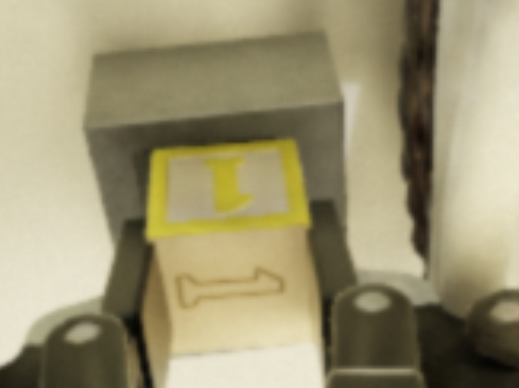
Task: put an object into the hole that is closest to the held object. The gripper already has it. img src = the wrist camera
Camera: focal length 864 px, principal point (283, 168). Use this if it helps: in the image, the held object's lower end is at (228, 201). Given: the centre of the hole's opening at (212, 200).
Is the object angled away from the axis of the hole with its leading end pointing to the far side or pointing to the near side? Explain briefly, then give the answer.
Leading end at (228, 201)
30 mm back along its center line: (232, 294)
If it were straight, that would be at (235, 302)
The difference has a component of 8.2 px to the near side
At about 3.67 px/mm, that's 8.2 / 3.67 = 2.2 mm
Its tail end leans asin(2.2 / 30) = 4° that way, so its leading end points to the far side
Answer: Far side

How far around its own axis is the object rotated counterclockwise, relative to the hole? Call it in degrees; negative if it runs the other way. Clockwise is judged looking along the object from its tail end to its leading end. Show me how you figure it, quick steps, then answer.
Across its leading end, its midline runs from (159, 207) to (297, 196)
Matched to the hole, that would run from (159, 208) to (297, 194)
So it's rolled about 2° clockwise
Answer: -2

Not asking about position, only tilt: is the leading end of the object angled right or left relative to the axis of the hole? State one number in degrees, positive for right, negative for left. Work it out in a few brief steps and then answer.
Leading end at (228, 201)
30 mm back along its center line: (232, 294)
If it were straight, that would be at (235, 302)
The difference has a component of 2.8 px left
At about 5.28 px/mm, that's 2.8 / 5.28 = 0.5 mm
Its tail end leans asin(0.5 / 30) = 1° that way, so its leading end points right
Answer: 1

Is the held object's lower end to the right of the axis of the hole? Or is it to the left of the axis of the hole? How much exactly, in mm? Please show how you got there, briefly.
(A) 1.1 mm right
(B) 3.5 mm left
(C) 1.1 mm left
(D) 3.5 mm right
Leading end at (228, 201), hole at (212, 200)
Gap along the axis ≈ 2.9 mm
Pushed straight in, it lands at (228, 193)
Its miss has a component of 15.8 px right
Scale that way ≈ 4.54 px/mm
Offset = 15.8 / 4.54 = 3.5 mm
Answer: D

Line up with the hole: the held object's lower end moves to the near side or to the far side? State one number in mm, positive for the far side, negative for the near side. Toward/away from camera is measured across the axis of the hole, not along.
1.8

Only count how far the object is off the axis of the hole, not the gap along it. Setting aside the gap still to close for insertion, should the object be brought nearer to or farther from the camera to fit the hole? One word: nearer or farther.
farther
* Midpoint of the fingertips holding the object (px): (233, 255)
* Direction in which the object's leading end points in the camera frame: [-0.08, -0.55, 0.83]
